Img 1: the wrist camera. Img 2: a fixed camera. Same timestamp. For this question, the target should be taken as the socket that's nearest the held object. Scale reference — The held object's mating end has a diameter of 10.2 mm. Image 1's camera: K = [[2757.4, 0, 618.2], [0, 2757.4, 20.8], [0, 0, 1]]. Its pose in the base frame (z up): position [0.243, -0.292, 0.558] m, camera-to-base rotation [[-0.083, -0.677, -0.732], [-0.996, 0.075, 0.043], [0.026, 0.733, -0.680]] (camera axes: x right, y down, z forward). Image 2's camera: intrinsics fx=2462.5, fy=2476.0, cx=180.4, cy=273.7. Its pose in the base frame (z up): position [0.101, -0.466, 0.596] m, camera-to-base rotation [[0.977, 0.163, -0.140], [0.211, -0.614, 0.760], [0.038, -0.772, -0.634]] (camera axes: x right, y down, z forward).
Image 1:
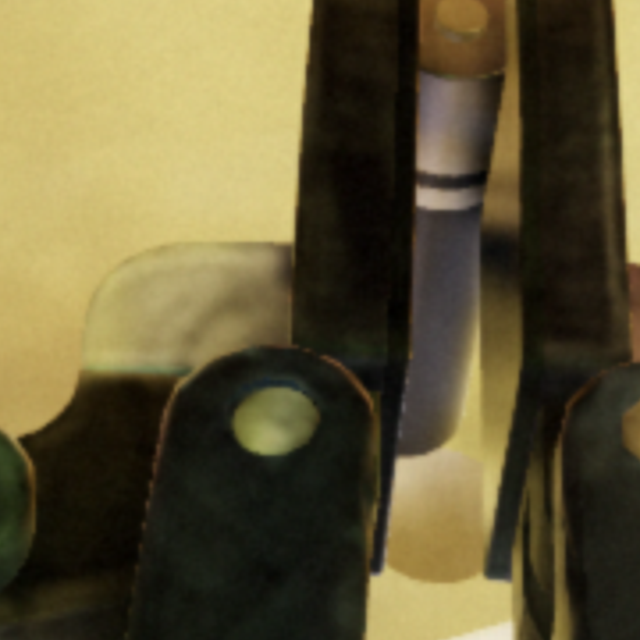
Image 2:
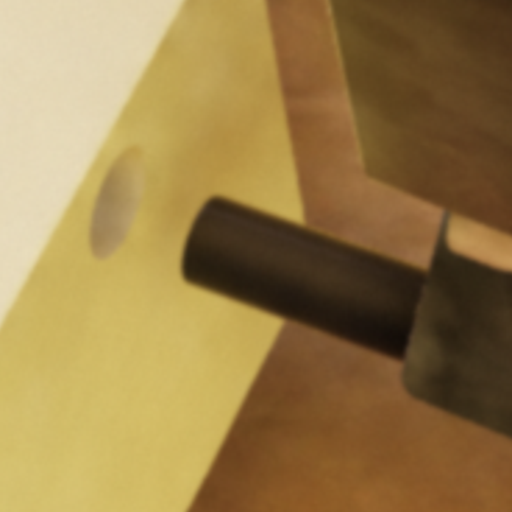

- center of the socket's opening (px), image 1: (436, 514)
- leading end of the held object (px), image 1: (399, 409)
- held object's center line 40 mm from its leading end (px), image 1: (454, 58)
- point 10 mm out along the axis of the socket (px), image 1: (452, 443)
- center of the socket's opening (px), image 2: (118, 203)
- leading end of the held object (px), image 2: (198, 237)
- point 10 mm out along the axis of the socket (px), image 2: (202, 232)
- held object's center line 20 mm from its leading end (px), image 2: (371, 299)
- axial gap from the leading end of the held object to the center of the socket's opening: 7.8 mm
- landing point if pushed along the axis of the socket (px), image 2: (134, 215)
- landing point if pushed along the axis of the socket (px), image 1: (388, 464)
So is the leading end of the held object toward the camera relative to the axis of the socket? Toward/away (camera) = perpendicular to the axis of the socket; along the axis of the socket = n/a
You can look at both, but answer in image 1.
no
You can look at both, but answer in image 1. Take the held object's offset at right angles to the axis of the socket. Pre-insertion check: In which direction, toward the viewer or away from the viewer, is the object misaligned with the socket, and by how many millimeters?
Away from the viewer, 3.7 mm
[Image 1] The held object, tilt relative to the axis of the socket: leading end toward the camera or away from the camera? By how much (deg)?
toward, 2°
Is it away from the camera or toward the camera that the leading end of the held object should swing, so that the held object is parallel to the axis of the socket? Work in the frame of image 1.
away
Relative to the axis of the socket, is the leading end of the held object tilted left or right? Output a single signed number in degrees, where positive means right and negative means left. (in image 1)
2
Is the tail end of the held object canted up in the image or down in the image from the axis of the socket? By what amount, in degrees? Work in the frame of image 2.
down, 1°
